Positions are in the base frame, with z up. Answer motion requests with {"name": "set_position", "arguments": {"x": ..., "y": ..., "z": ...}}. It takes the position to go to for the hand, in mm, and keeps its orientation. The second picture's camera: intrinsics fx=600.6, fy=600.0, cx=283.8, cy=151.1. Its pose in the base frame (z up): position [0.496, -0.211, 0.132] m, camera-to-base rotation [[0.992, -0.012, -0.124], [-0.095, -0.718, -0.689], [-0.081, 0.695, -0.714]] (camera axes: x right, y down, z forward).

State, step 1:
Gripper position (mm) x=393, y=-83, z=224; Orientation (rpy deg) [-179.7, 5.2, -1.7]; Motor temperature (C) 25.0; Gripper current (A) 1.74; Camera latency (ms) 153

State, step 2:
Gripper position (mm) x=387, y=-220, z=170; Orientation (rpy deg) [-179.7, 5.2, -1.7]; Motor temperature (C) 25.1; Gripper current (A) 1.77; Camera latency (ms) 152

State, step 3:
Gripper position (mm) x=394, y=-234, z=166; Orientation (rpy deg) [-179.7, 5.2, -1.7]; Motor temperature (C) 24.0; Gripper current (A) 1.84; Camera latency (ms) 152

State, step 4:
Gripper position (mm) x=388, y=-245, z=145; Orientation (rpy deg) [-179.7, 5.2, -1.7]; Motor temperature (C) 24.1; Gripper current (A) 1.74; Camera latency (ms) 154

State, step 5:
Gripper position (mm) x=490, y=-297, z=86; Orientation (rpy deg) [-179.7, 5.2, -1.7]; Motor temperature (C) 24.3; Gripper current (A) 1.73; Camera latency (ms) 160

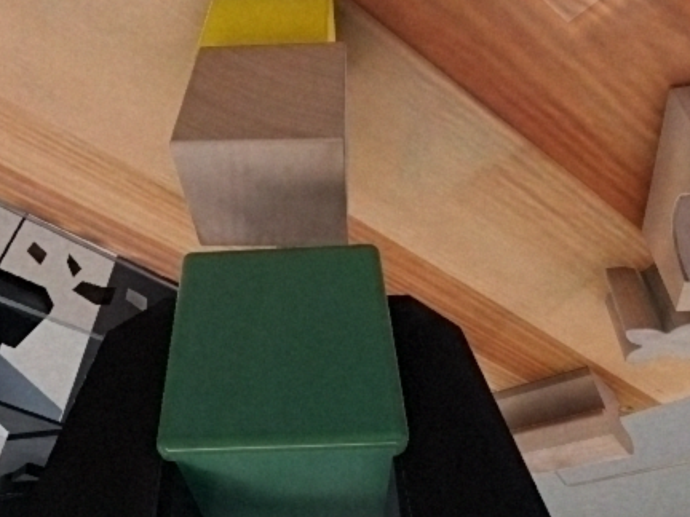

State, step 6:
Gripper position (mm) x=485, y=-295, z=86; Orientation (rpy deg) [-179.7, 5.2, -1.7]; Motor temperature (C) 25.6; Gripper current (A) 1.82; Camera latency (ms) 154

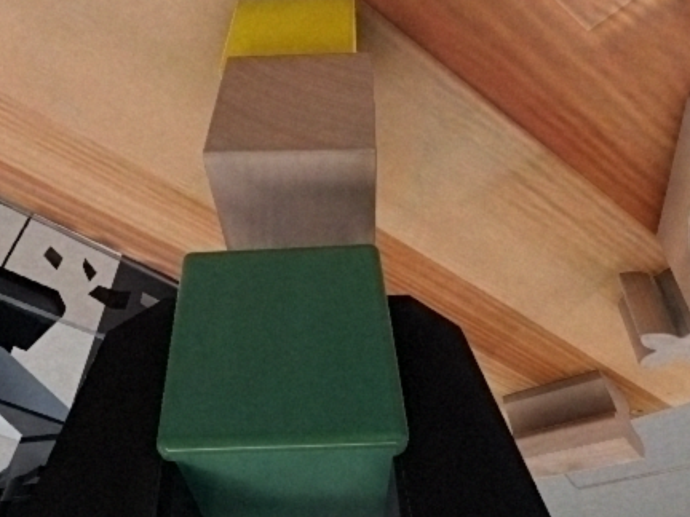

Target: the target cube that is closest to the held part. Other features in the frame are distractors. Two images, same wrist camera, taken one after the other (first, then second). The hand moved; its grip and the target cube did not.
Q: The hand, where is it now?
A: x=485, y=-295, z=86

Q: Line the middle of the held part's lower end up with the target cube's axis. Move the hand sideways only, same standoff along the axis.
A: {"name": "set_position", "arguments": {"x": 485, "y": -295, "z": 86}}

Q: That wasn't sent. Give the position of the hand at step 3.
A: x=394, y=-234, z=166

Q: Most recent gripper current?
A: 1.82 A
